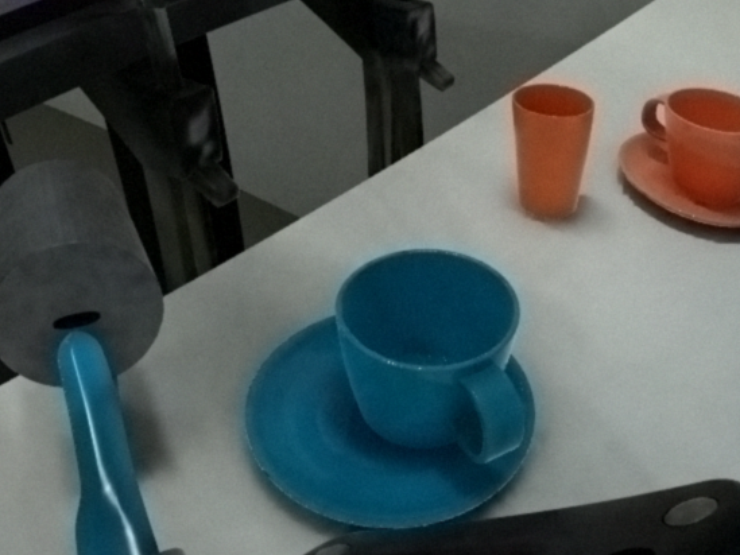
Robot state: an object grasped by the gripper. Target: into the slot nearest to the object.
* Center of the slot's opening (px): (76, 320)
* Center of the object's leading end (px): (74, 333)
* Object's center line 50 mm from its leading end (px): (113, 505)
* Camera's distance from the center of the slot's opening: 18.4 cm
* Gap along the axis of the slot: 8 mm
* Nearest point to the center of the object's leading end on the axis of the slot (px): (80, 338)
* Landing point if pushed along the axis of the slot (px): (71, 315)

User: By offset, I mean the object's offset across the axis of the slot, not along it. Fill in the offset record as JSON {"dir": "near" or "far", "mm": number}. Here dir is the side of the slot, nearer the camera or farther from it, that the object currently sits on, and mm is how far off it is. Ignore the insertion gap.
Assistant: {"dir": "near", "mm": 2}

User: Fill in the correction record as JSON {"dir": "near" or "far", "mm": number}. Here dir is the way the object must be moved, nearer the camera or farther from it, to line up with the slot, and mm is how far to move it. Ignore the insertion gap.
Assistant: {"dir": "far", "mm": 2}

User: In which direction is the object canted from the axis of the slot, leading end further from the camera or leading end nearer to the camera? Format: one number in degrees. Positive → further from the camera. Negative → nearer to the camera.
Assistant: -12

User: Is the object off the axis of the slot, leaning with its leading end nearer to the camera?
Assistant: Yes
